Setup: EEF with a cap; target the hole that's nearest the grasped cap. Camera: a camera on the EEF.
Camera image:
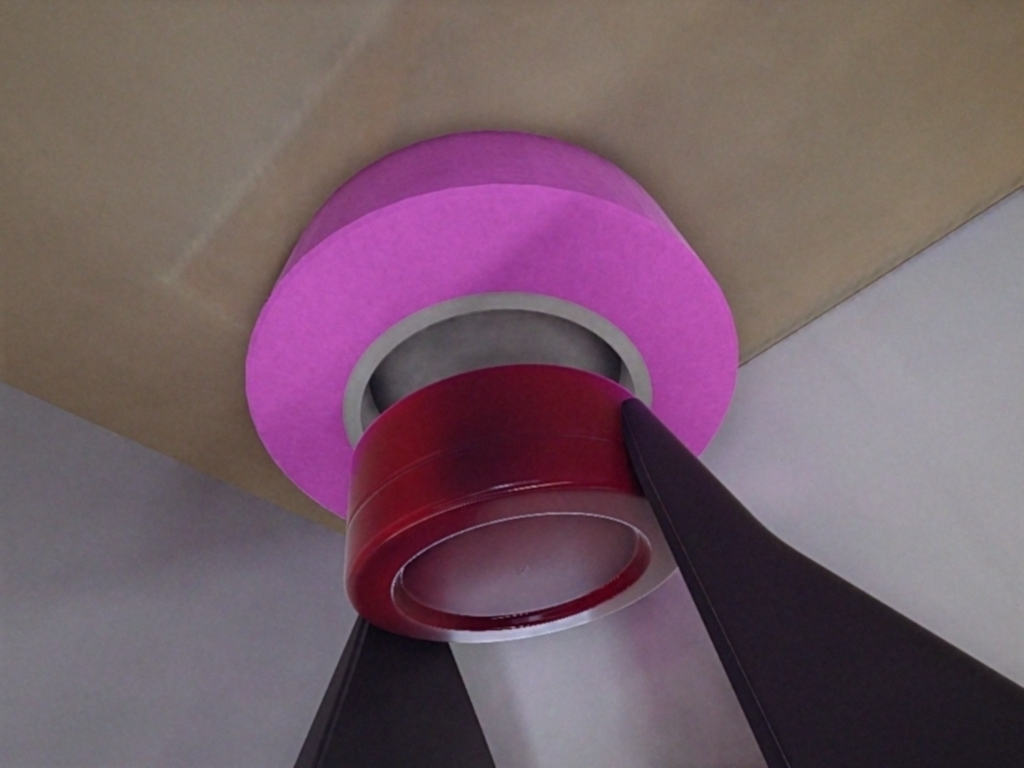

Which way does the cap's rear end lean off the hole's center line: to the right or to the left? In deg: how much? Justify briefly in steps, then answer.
Leading end at (506, 471)
10 mm back along its center line: (516, 532)
If it were straight, that would be at (511, 529)
The difference has a component of 4.4 px to the right
At about 7.4 px/mm, that's 4.4 / 7.4 = 0.6 mm
Its rear end leans asin(0.6 / 10) = 3° that way, so its leading end points to the left
So: 3° right

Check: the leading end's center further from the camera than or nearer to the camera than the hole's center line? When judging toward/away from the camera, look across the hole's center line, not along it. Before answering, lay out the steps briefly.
Leading end at (506, 471), hole at (500, 424)
Gap along the axis ≈ 11.9 mm
Pushed straight in, it lands at (501, 415)
Its miss has a component of 8.7 px nearer to the camera
Scale that way ≈ 4.19 px/mm
Offset = 8.7 / 4.19 = 2.1 mm
So: Nearer

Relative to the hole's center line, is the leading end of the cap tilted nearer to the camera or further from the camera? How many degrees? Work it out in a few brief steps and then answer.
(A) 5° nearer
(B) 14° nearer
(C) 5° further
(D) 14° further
Leading end at (506, 471)
10 mm back along its center line: (516, 532)
If it were straight, that would be at (511, 529)
The difference has a component of 3.4 px further from the camera
At about 4.13 px/mm, that's 3.4 / 4.13 = 0.8 mm
Its rear end leans asin(0.8 / 10) = 5° that way, so its leading end points nearer to the camera
So: A
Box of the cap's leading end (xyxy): [349, 361, 651, 544]
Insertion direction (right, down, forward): [-0.08, -0.66, 0.75]
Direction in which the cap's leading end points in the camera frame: [-0.15, -0.71, 0.69]
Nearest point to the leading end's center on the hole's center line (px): (505, 480)
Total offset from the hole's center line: 2.1 mm
